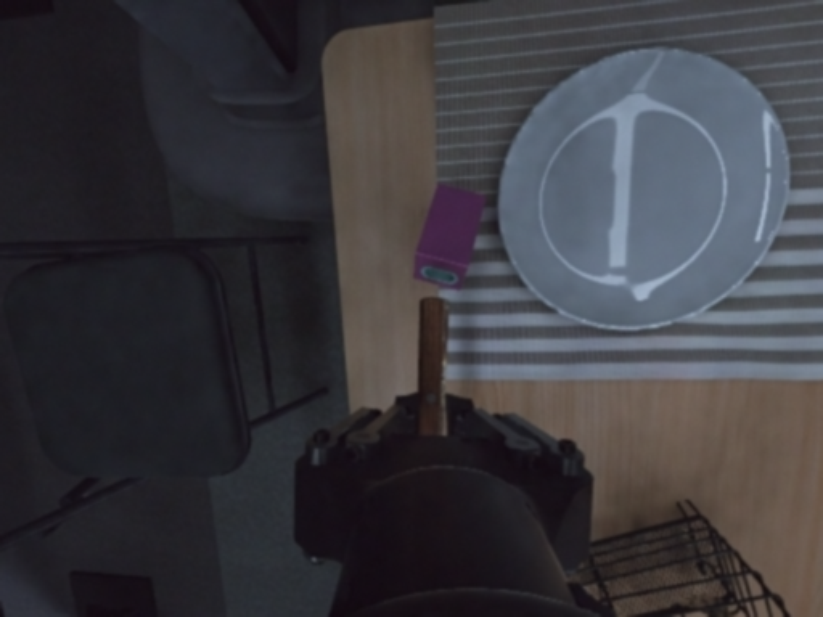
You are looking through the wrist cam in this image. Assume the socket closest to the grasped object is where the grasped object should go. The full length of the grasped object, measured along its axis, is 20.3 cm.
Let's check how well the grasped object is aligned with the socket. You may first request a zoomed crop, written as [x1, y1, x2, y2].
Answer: [360, 240, 530, 410]
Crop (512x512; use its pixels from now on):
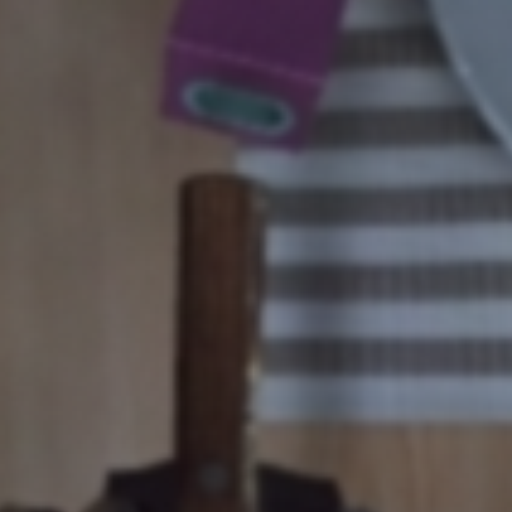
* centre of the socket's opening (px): (238, 108)
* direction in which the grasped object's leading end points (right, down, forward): [0.05, -0.99, 0.13]
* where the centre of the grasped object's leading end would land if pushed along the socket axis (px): (244, 103)
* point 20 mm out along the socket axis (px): (215, 187)
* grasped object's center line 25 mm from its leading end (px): (219, 290)

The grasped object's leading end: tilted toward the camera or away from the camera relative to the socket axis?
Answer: toward

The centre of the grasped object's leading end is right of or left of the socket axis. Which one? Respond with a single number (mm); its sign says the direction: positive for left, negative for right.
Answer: -1.0

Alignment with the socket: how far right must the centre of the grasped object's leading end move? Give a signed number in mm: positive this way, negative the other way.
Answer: -1.0
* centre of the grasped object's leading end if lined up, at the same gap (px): (218, 178)
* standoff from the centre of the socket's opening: 17.7 mm
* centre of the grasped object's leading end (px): (224, 174)

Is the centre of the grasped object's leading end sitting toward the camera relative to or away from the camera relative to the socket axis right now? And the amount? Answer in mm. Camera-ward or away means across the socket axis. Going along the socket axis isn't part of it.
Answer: Unclear from this view: probably between 10.0 mm toward and 1.0 mm away. A closer look or another angle would help.

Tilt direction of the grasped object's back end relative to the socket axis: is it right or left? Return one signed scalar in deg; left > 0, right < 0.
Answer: -13

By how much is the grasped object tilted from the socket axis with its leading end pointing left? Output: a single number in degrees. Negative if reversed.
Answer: +13
